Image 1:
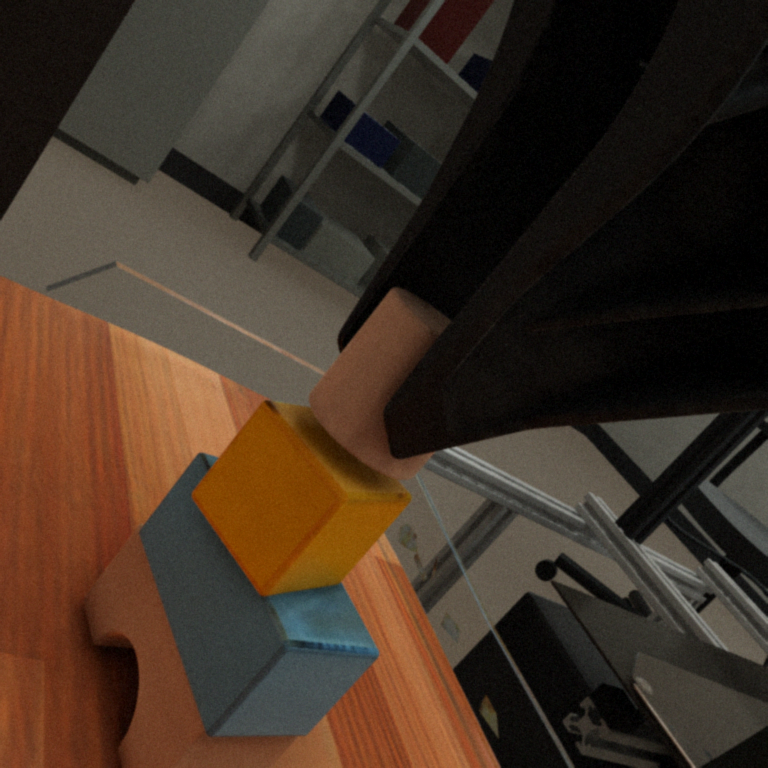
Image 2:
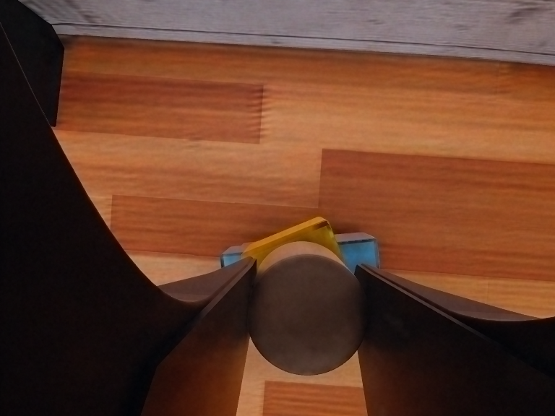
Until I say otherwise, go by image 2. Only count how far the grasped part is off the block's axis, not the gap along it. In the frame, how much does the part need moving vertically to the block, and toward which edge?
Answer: 1.8 mm, toward the top edge

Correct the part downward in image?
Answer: No
